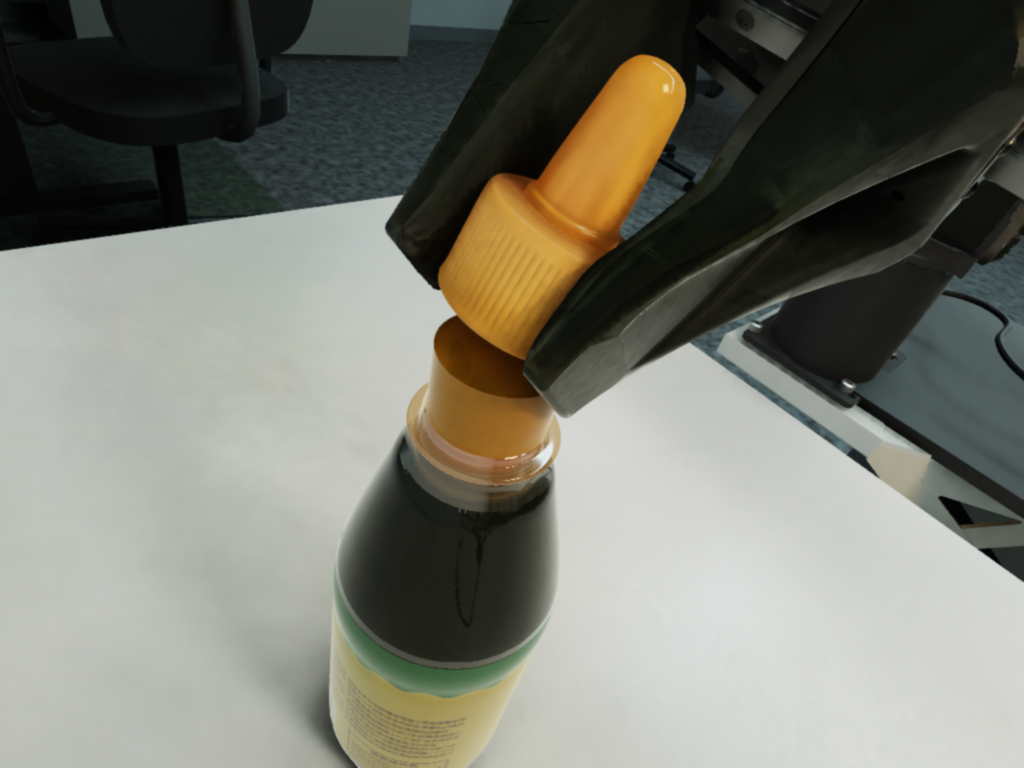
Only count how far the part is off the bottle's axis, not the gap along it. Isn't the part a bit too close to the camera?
No
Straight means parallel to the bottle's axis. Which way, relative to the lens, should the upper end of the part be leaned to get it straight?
Toward the lens
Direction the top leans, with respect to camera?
Away from the camera.
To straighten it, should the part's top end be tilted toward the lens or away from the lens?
Toward the lens, 6 degrees.
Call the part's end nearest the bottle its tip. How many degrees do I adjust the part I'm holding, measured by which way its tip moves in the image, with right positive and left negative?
16°
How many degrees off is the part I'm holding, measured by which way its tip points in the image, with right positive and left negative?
-16°
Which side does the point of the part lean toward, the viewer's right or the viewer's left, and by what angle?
The viewer's left, 16°
